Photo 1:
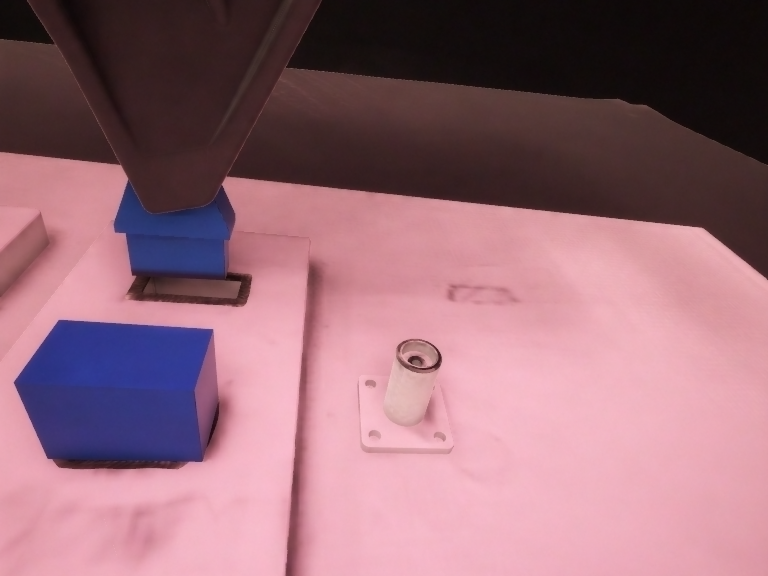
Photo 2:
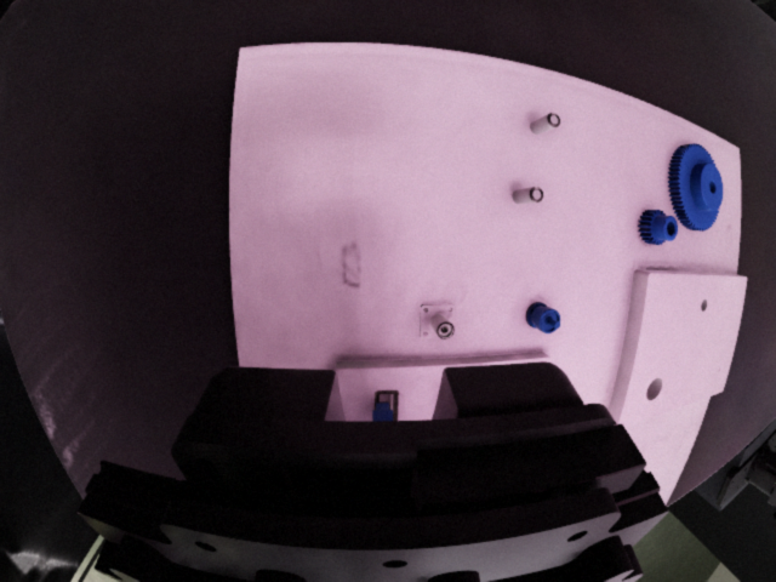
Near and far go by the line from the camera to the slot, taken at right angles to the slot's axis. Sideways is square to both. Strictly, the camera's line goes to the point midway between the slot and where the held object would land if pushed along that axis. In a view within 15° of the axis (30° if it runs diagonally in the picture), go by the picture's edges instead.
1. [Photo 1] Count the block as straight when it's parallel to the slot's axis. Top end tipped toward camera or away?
away
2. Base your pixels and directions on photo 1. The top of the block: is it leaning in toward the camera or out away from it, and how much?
Out away from the camera, 5 degrees
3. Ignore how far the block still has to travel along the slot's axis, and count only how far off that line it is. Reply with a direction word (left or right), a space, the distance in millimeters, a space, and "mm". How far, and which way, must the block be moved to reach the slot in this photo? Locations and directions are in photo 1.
right 1.9 mm
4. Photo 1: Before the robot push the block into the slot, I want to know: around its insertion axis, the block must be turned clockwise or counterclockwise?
Clockwise
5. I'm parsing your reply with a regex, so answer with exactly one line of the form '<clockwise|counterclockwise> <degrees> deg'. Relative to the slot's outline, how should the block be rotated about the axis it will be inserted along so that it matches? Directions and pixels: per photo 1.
clockwise 3 deg
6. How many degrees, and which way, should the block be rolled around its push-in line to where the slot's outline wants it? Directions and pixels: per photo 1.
3° clockwise.
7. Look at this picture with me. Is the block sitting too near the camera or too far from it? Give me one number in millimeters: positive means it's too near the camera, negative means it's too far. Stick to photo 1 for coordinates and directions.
-2.5 mm
